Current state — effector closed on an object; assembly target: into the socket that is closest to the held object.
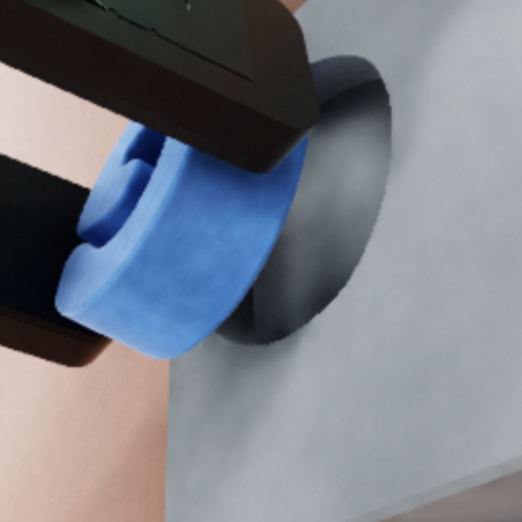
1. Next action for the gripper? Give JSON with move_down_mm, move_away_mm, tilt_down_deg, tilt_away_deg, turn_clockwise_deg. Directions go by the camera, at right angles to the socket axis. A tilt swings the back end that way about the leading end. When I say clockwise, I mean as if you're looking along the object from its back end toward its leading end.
{"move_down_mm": -5.9, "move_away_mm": 0.7, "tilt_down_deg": 7, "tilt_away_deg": -9, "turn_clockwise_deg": 0}

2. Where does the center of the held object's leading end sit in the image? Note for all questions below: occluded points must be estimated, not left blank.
(222,230)

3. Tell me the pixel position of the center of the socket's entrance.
(287,199)

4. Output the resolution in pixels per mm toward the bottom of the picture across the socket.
8.7

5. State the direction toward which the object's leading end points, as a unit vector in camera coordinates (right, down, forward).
[0.84, 0.48, 0.27]

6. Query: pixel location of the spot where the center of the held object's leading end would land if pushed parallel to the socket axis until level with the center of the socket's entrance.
(272,249)

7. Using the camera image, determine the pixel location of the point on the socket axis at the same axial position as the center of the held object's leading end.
(238,179)

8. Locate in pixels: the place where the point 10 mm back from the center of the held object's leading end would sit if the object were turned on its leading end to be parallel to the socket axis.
(145,202)

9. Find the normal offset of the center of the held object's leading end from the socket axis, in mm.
6.0 mm
